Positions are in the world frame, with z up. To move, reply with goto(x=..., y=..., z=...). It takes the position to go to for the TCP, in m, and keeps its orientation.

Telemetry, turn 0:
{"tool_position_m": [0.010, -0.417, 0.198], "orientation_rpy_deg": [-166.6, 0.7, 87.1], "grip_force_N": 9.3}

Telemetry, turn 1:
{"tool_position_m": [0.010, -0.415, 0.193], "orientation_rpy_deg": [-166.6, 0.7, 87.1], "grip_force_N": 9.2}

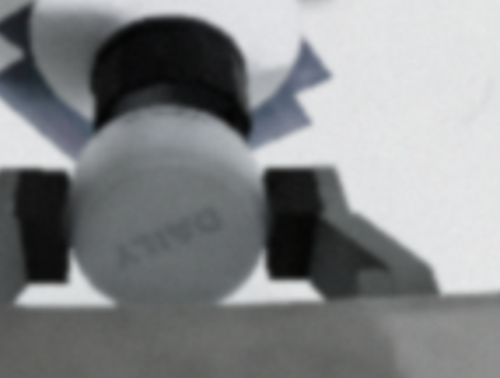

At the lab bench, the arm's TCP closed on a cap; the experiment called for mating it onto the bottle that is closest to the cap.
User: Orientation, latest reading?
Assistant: [-166.6, 0.7, 87.1]

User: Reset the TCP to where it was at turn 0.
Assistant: goto(x=0.010, y=-0.417, z=0.198)

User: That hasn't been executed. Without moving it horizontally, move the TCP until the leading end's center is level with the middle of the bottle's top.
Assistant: goto(x=0.010, y=-0.415, z=0.181)

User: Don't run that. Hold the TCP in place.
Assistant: goto(x=0.010, y=-0.415, z=0.193)
